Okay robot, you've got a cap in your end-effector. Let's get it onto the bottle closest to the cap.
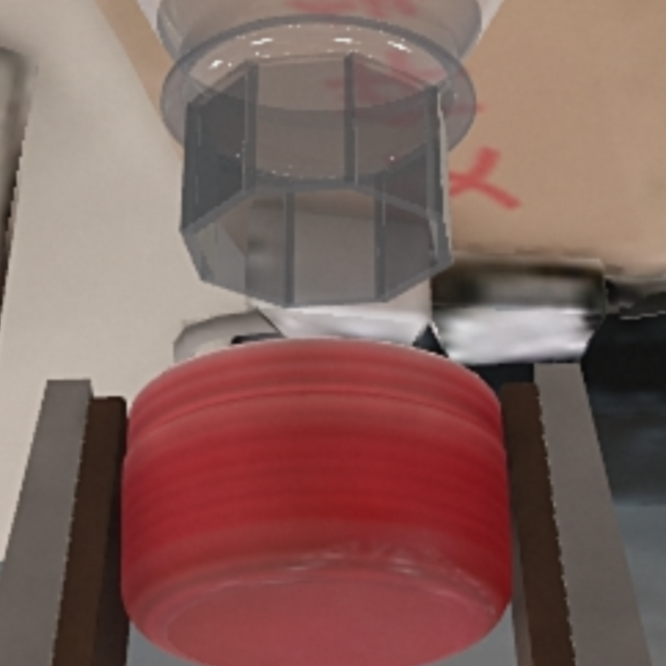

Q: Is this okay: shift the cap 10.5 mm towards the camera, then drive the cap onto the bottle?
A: No. That move goes the wrong way. Move the cap 10.5 mm away from the camera. Then push it straight on.
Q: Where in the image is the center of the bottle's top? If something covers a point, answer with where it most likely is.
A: (317, 248)
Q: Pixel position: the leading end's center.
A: (314, 415)
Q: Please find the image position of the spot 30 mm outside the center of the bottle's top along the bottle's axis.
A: (316, 558)
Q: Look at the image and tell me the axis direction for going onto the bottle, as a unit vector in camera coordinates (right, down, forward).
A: [0.01, -0.79, 0.61]
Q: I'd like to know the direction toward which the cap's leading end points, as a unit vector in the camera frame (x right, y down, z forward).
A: [-0.01, -0.79, 0.61]
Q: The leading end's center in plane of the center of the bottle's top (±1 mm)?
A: No
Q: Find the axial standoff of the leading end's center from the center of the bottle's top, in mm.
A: 21.2
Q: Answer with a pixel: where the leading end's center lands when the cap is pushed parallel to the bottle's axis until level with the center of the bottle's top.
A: (315, 195)
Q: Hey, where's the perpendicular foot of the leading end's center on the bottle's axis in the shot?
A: (316, 461)
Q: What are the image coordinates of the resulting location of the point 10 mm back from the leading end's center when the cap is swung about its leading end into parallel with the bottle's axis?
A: (314, 530)
